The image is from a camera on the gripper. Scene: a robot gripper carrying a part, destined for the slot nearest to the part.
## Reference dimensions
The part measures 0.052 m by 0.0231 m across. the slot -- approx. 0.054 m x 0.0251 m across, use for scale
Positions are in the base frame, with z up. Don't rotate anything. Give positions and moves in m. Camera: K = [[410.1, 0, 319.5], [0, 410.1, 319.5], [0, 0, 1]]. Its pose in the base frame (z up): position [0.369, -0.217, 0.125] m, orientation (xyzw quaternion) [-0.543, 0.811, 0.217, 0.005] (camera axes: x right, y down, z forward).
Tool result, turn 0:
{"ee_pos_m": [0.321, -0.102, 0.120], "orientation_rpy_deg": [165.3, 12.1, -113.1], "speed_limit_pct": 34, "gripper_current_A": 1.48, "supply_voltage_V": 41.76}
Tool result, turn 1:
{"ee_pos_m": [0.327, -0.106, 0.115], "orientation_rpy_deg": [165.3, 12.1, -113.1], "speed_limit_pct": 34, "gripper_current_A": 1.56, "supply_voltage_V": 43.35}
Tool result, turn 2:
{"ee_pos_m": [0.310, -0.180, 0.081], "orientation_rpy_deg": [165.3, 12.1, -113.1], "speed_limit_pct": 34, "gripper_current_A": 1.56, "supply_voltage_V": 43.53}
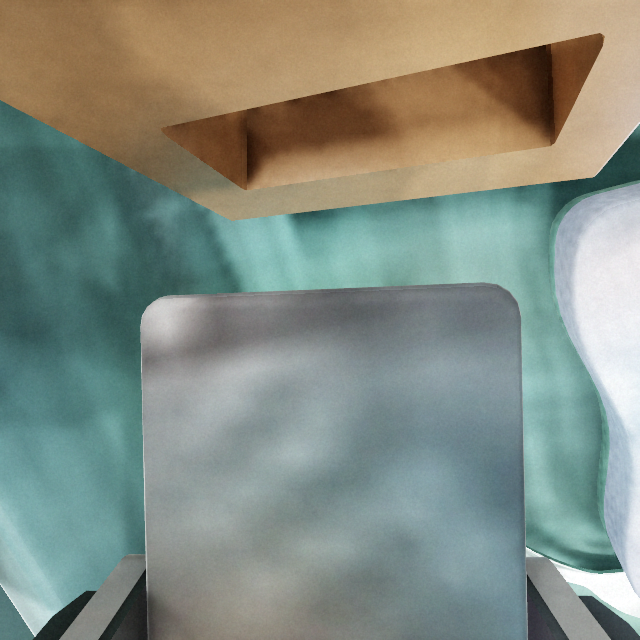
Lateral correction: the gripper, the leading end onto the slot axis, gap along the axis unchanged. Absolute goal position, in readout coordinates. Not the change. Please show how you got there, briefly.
Now at [0.310, -0.180, 0.081]
Move by [-0.001, -0.007, 0.003]
x: 0.310 - 0.001 = 0.309
y: -0.180 - 0.007 = -0.187
z: 0.081 + 0.003 = 0.084
Final answer: [0.309, -0.187, 0.084]
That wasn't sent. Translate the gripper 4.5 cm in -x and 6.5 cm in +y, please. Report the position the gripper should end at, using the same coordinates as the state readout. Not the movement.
[0.265, -0.115, 0.081]
